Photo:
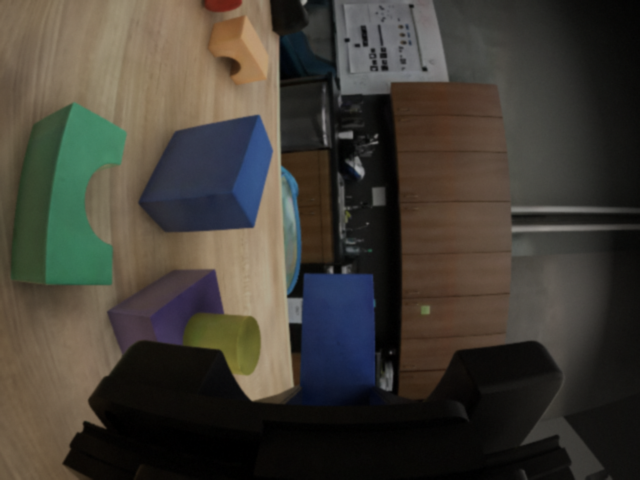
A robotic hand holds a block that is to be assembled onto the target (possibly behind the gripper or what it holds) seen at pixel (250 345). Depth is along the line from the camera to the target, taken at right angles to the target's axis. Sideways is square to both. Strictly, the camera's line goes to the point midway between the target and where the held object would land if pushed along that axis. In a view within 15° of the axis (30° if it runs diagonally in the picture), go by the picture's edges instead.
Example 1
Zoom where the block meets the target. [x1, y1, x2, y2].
[190, 250, 400, 460]
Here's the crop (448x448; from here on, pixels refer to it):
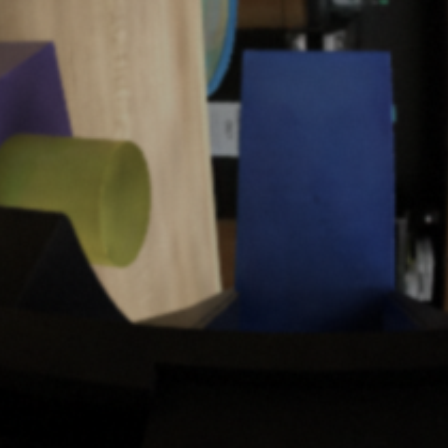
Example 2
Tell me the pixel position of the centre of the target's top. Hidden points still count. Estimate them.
[128, 204]
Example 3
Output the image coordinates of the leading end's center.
[250, 211]
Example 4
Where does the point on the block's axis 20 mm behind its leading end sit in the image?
[320, 212]
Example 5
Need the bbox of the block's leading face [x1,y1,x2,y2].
[231, 46, 262, 365]
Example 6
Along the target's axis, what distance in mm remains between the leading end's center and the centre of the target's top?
35.8 mm
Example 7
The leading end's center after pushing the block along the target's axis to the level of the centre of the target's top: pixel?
[134, 204]
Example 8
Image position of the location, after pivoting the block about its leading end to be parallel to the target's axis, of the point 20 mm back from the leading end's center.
[319, 213]
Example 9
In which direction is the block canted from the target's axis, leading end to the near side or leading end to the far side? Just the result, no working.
near side
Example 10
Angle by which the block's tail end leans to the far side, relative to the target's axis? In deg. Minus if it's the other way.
+8
